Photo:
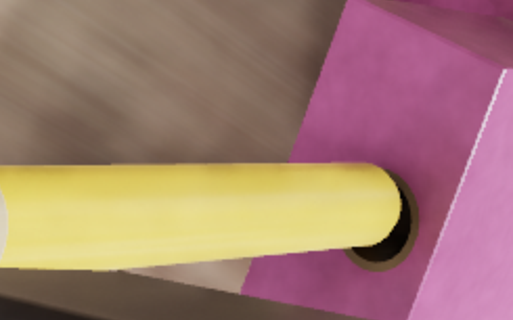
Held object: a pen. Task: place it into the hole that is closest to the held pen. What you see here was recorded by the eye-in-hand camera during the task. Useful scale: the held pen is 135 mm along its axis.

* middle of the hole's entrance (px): (375, 219)
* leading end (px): (373, 203)
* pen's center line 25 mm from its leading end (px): (291, 209)
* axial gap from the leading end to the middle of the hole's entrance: 4 mm
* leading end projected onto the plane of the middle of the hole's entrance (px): (385, 203)
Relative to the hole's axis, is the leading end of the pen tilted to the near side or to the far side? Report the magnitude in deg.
far side, 1°
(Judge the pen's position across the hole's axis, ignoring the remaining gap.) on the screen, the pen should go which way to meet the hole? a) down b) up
a
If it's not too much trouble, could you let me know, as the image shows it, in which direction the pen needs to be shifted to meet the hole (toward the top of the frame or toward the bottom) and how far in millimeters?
Toward the bottom of the frame, 3 mm
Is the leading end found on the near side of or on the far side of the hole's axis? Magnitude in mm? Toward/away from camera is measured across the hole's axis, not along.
near side, 2 mm
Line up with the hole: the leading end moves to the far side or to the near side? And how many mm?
far side, 2 mm
